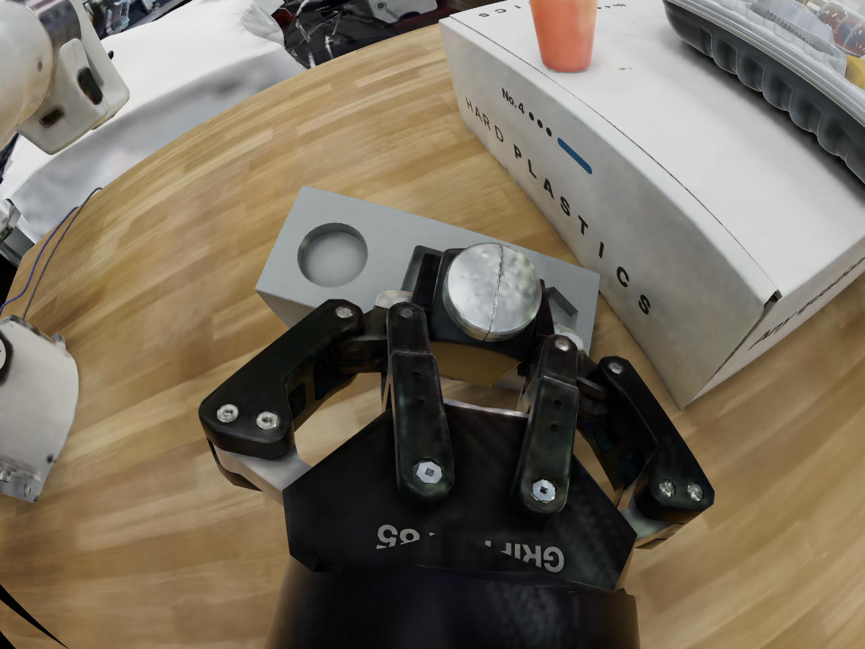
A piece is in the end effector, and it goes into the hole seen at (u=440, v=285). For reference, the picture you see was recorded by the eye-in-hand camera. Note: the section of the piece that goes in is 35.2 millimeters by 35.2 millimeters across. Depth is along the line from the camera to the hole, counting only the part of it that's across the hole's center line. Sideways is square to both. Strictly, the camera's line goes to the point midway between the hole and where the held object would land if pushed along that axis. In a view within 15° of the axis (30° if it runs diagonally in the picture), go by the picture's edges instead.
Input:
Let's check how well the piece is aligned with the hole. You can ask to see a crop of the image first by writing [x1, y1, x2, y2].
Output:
[290, 190, 650, 550]
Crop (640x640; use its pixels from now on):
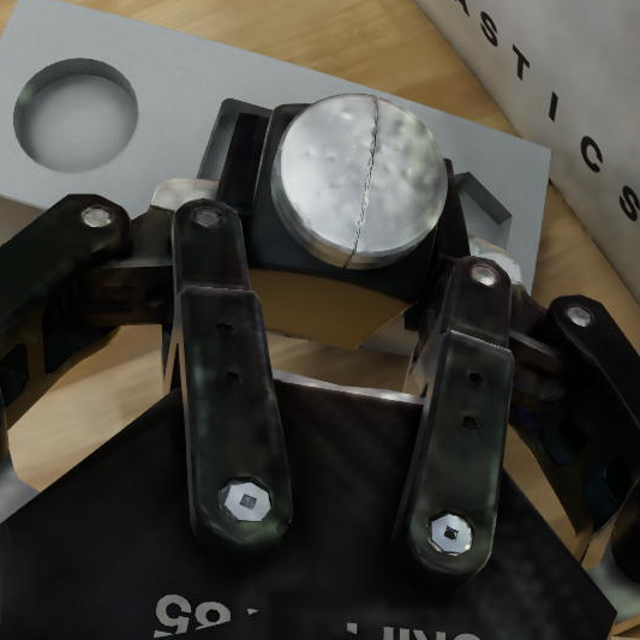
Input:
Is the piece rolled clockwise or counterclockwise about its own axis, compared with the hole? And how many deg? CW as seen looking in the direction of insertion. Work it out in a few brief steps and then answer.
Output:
Across its leading end, its midline runs from [234, 256] to [368, 285]
Matched to the hole, that would run from [235, 251] to [367, 290]
So it's rolled about 4° counterclockwise
Final answer: counterclockwise, 4 degrees
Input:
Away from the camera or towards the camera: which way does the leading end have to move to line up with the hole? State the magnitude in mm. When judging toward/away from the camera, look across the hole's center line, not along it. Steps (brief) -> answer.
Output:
Leading end at [301, 271], hole at [267, 169]
Gap along the axis ≈ 9.0 mm
Pushed straight in, it lands at [296, 279]
Its miss has a component of 88.3 px towards the camera
Scale that way ≈ 3.5 px/mm
Offset = 88.3 / 3.5 = 25.2 mm
Final answer: away, 25.2 mm
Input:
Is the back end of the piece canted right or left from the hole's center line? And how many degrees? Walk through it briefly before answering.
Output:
Leading end at [301, 271]
50 mm back along its center line: [341, 206]
If it were straight, that would be at [343, 210]
The difference has a component of 3.3 px left
At about 5.21 px/mm, that's 3.3 / 5.21 = 0.6 mm
Its back end leans asin(0.6 / 50) = 1° that way, so its leading end points right
Final answer: left, 1 degree
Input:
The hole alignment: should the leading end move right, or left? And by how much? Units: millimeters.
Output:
left, 19.3 mm
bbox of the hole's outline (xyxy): [185, 95, 344, 248]
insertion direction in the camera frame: [-0.10, 0.27, 0.96]
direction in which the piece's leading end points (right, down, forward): [-0.09, 0.29, 0.95]
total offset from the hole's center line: 31.8 mm
